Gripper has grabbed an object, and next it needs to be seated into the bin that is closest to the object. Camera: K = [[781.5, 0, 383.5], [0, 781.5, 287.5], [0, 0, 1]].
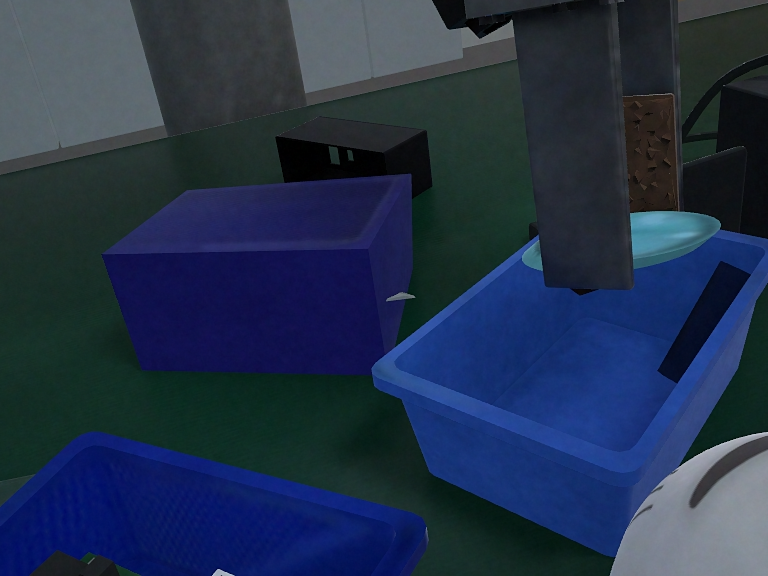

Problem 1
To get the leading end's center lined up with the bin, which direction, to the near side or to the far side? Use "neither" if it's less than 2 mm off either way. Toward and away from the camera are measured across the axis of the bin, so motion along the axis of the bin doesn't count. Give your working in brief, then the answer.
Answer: Leading end at (613, 246), bin at (597, 305)
Gap along the axis ≈ 22.5 mm
Pushed straight in, it lands at (612, 303)
Its miss has a component of 1.9 px to the far side
Scale that way ≈ 1.48 px/mm
Offset = 1.9 / 1.48 = 1.3 mm
So: neither
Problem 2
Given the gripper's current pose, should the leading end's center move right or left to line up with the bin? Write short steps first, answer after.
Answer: Leading end at (613, 246), bin at (597, 305)
Gap along the axis ≈ 22.5 mm
Pushed straight in, it lands at (612, 303)
Its miss has a component of 14.8 px right
Scale that way ≈ 2.95 px/mm
Offset = 14.8 / 2.95 = 5.0 mm
So: Left
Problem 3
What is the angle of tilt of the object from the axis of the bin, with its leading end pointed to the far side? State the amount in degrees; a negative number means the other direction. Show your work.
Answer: If it were straight, the object would be seen about 63° from end-on
It's seen about 73° from end-on
Its rear end leans 73 - 63 = 10° to the far side, so its leading end points to the near side
So: -10
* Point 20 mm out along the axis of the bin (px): (597, 255)
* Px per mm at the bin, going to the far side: 1.5
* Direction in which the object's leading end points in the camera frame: [0.18, 0.94, 0.29]
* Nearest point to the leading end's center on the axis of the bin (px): (597, 248)
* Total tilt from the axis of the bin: 12 degrees
